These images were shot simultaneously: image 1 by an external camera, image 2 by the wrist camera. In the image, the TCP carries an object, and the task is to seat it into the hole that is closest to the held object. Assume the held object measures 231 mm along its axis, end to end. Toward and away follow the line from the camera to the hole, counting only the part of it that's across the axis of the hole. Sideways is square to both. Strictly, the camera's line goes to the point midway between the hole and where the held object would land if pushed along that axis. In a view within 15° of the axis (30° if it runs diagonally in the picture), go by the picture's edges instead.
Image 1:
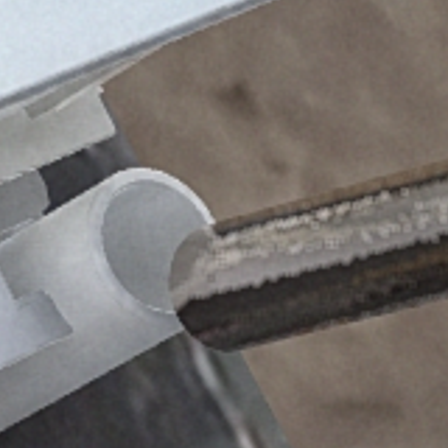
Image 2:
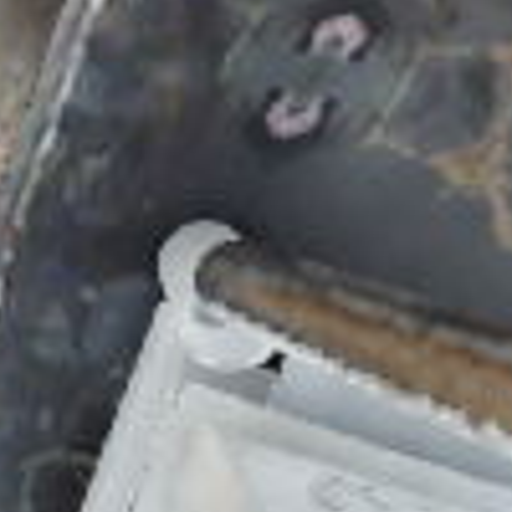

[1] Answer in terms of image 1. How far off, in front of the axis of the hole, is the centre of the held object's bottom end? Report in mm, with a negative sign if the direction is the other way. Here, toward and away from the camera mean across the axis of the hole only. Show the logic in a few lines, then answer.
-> Image 1: leading end at (223, 287), hole at (159, 245)
Image 2: leading end at (233, 281), hole at (232, 321)
Let g be the gap along the axis, d the offset away from image 1's camera, and s the offset downward in image 1
s ≈ 8.2 mm
In image 1 it looks 4.2 mm out along the axis: 0.65 g + 0.76 d - 0.01 s = 4.2
In image 2 it looks -6.6 mm out along the axis: 0.26 g - 0.66 d - 0.7 s = -6.6
Solving: g = 3.5 mm, d = 2.7 mm
So: -2.7

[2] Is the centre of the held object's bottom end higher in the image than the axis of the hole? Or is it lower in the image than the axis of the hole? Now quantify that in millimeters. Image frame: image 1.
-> lower, 8.2 mm

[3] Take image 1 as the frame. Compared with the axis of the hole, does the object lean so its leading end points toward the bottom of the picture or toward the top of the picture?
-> up

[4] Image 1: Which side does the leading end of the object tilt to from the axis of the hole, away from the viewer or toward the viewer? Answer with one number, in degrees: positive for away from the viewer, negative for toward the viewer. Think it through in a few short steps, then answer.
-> If it were straight, the object would be seen about 41° from end-on
It's seen about 34° from end-on
Its rear end leans 41 - 34 = 7° toward the viewer, so its leading end points away from the viewer
So: 7
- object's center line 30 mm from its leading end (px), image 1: (364, 250)
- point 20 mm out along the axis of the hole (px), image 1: (255, 189)
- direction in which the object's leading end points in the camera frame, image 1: [-0.48, 0.14, 0.86]
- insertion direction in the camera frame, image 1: [-0.52, 0.32, 0.79]
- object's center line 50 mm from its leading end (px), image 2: (322, 316)
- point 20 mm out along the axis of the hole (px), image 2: (245, 347)
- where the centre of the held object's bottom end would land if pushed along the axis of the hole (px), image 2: (231, 277)
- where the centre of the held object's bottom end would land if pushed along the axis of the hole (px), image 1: (207, 296)
